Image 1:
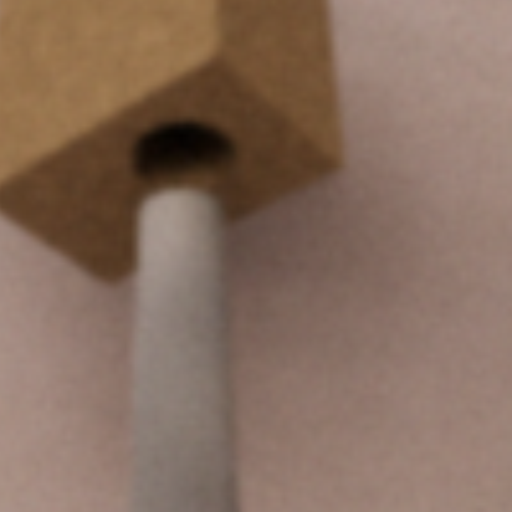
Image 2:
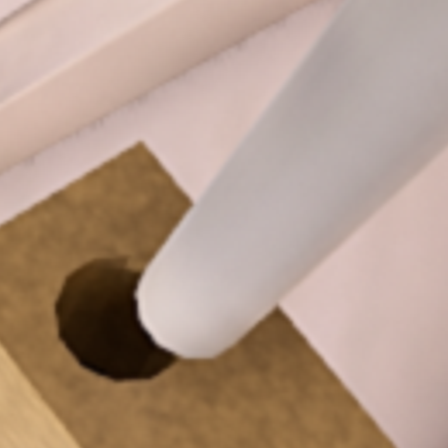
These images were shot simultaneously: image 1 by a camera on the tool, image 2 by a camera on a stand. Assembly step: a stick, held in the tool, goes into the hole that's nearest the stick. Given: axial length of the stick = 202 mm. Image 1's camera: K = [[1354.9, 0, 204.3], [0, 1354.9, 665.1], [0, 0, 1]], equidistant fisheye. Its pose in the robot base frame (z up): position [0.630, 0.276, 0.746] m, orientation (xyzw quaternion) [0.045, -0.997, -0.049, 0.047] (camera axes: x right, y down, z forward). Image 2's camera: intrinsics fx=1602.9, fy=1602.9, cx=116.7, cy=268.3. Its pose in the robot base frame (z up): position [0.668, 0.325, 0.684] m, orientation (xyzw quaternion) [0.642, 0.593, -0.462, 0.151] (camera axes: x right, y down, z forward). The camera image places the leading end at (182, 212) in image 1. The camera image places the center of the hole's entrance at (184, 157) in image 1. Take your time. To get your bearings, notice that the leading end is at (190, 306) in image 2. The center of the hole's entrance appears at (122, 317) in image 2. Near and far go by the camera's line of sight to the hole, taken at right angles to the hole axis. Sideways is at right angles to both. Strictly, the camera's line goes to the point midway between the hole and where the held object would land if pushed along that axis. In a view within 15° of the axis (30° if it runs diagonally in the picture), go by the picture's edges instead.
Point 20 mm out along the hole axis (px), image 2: (194, 182)

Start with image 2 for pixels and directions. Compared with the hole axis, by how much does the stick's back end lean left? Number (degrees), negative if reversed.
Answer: -6

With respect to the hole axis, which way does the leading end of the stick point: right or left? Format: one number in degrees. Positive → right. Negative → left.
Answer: -6
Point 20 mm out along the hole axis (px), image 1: (184, 331)

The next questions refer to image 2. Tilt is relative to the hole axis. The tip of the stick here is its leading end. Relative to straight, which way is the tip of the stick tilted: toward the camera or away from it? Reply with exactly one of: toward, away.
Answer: toward
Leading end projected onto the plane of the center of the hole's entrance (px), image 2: (178, 325)
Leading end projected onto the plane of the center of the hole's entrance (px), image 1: (182, 186)
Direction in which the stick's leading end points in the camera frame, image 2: [-0.32, 0.42, 0.85]
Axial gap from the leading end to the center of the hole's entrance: 3.3 mm
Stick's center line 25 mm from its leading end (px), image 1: (184, 454)
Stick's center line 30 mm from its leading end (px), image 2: (393, 81)
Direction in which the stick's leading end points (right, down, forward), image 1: [-0.01, -0.97, 0.25]

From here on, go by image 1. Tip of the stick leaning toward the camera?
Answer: Yes

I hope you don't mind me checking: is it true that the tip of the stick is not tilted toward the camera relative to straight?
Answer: No

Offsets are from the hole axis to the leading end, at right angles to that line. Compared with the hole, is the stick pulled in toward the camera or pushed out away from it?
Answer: Pushed out

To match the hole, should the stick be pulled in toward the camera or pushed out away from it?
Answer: Pulled in
